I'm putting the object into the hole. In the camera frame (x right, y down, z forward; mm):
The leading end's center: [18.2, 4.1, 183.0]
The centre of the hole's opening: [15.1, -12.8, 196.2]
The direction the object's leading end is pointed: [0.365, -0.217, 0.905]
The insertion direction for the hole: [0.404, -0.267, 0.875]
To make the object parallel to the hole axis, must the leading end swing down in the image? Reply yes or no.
no
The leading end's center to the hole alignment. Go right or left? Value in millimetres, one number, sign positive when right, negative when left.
-9.9
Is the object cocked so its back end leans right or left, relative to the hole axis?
right
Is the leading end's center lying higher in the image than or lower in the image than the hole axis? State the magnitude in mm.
12.3 mm lower
